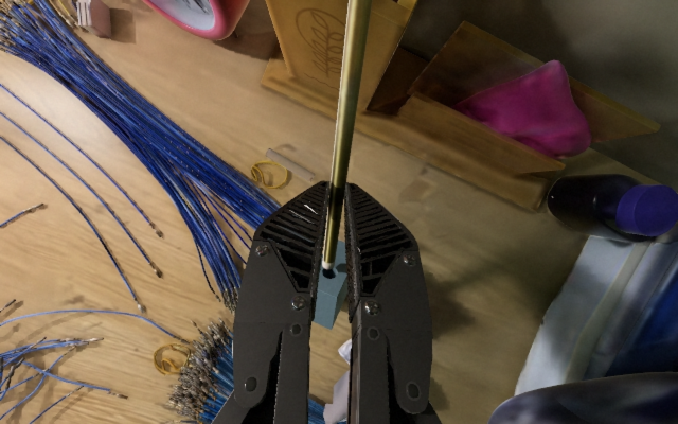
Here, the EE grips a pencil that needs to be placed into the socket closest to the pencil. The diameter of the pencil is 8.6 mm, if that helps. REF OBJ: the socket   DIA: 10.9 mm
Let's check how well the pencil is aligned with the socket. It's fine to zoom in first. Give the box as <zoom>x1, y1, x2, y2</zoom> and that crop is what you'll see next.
<zoom>300, 200, 410, 310</zoom>
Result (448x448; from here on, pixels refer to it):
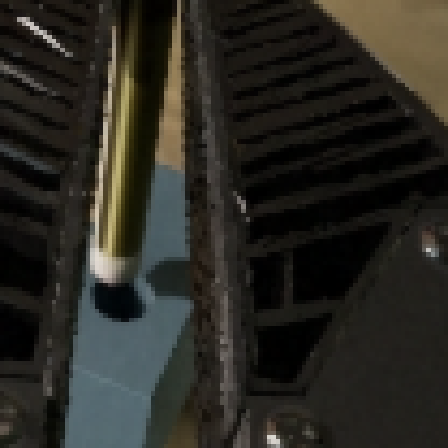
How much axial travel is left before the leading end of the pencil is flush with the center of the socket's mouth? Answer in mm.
5 mm
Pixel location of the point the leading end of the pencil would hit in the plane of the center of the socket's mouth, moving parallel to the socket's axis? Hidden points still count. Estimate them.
[113, 286]
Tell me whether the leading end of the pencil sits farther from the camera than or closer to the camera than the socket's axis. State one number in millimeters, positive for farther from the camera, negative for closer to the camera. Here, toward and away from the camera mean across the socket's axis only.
2
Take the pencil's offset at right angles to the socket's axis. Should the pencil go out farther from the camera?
No
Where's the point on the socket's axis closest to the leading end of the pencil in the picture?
[124, 277]
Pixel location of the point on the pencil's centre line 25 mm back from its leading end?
[128, 159]
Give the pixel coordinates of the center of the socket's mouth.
[122, 295]
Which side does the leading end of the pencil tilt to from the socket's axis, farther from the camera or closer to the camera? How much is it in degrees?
4 degrees closer
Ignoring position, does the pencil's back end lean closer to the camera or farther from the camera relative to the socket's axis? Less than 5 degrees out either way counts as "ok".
ok
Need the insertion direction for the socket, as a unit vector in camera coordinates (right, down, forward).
[-0.10, 0.78, 0.62]
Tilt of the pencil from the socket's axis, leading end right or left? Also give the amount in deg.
0 degrees
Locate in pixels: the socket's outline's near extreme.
[119, 321]
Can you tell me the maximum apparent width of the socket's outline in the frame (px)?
61
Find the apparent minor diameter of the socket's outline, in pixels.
51
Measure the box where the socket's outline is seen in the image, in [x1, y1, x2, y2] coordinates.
[91, 270, 152, 321]
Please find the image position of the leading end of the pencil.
[115, 268]
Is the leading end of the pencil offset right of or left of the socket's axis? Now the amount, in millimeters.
2 mm left
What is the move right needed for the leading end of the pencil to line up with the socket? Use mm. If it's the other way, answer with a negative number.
2
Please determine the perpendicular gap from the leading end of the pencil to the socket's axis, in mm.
2
